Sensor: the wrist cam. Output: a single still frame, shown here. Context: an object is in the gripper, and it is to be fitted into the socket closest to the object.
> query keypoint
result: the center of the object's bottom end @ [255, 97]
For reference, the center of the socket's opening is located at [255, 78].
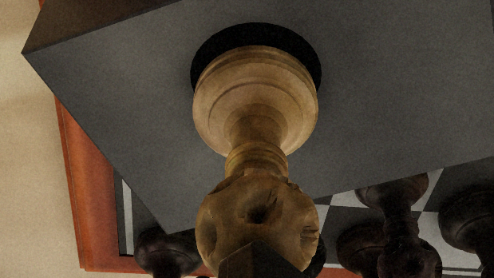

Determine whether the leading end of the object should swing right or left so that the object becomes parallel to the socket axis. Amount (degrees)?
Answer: 1° right

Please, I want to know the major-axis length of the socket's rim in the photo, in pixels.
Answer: 131

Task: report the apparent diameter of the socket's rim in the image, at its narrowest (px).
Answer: 103

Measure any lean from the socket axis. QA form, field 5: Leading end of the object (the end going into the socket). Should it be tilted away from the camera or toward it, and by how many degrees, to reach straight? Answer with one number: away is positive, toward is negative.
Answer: -8°

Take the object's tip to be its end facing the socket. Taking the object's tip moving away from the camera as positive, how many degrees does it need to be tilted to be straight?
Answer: -8°

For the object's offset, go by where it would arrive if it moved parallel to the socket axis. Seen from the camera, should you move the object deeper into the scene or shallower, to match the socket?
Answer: Shallower

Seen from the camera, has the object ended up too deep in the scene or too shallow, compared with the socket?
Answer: Too deep

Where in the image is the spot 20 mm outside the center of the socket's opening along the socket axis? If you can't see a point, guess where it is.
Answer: [256, 137]

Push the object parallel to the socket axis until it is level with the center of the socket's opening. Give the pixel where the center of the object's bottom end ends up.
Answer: [254, 87]

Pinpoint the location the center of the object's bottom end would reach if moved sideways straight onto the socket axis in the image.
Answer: [255, 88]

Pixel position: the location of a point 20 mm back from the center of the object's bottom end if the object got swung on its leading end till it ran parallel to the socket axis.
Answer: [255, 160]

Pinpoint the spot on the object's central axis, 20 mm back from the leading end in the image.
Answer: [257, 149]

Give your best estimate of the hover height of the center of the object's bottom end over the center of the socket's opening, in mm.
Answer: 3.9
